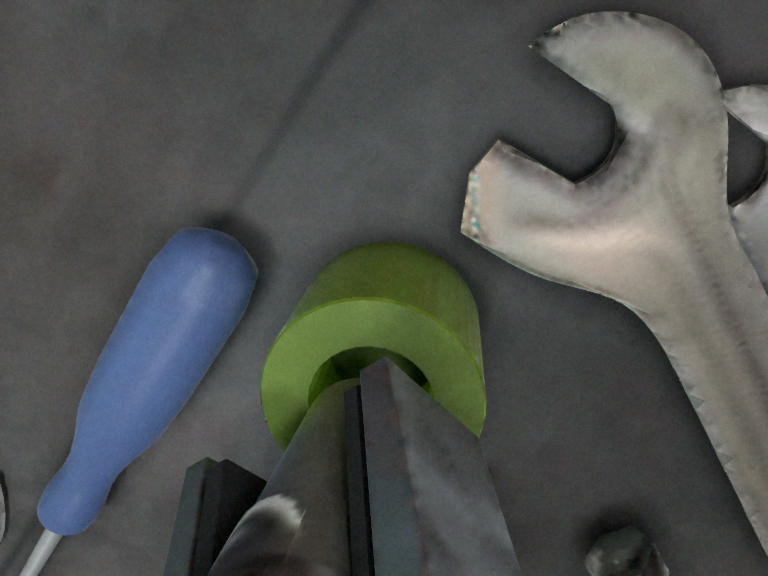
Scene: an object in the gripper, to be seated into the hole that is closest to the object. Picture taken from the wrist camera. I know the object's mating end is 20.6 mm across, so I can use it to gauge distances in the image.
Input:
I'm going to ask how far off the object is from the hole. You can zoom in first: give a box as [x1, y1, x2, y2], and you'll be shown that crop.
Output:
[230, 170, 620, 560]
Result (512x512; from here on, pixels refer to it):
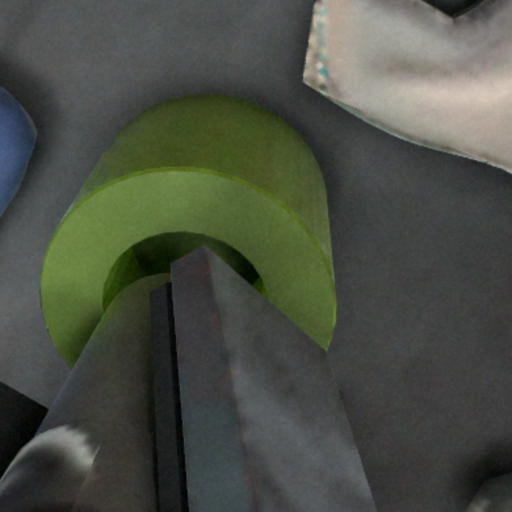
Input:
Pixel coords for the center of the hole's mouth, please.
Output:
(184, 307)
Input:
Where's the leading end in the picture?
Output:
(179, 346)
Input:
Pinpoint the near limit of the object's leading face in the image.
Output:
(196, 275)
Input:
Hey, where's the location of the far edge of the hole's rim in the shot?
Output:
(168, 376)
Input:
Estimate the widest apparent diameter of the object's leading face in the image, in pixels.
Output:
163
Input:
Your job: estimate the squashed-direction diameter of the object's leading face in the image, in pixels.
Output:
137
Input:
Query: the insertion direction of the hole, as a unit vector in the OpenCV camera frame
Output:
[0.11, -0.35, 0.93]
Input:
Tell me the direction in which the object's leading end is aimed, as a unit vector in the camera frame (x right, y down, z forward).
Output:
[0.18, -0.32, 0.93]
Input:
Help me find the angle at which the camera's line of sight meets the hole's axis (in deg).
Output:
32
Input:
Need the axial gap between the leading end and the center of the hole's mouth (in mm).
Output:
3.9
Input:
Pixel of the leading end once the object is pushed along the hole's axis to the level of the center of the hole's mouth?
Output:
(183, 328)
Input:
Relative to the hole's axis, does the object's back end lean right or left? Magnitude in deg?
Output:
4 degrees left
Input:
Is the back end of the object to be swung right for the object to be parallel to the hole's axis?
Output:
Yes
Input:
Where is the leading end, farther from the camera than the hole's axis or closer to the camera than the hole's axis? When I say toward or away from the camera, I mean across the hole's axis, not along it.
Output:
Farther
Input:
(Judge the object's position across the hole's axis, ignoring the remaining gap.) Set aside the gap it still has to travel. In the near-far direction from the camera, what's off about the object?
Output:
It's too far from the camera.
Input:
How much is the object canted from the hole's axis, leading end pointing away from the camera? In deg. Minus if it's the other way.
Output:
1
